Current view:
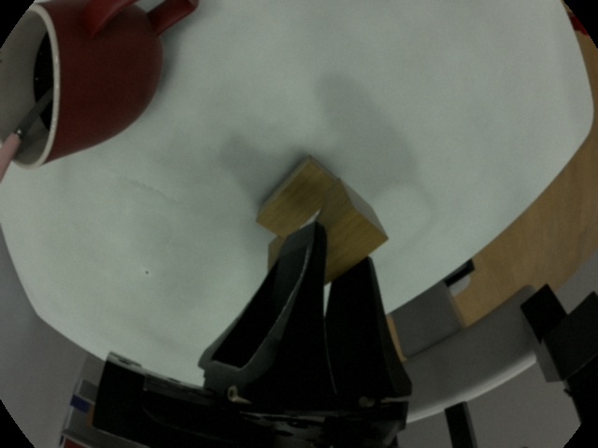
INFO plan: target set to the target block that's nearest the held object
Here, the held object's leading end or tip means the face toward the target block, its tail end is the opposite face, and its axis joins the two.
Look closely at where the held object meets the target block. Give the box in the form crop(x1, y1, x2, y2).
crop(190, 110, 410, 330)
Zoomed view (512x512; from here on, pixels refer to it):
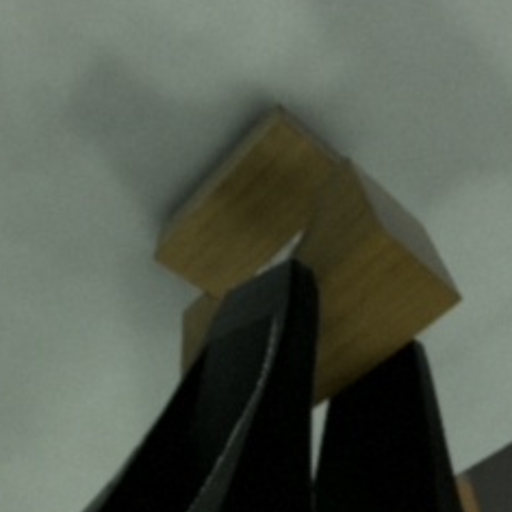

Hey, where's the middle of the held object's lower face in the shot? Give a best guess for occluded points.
(300, 270)

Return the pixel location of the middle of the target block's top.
(249, 221)

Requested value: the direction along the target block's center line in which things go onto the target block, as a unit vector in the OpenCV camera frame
[-0.01, -0.59, 0.81]

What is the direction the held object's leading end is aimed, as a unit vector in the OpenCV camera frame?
[-0.08, -0.61, 0.79]

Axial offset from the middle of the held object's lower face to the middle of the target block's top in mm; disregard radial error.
25 mm

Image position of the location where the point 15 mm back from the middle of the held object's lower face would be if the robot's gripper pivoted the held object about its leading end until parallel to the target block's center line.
(305, 309)

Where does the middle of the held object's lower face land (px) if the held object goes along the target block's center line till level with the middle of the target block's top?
(293, 218)

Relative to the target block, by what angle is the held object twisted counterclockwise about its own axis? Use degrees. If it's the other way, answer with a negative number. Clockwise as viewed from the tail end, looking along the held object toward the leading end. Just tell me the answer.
-1

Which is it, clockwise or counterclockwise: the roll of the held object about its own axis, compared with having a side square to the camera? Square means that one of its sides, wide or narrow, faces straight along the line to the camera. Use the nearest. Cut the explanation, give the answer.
Counterclockwise

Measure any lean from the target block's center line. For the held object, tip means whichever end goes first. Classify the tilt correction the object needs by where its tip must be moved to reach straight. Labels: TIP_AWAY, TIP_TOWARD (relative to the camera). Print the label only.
TIP_AWAY

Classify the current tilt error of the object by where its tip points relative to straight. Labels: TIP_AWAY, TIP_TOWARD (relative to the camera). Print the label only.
TIP_TOWARD
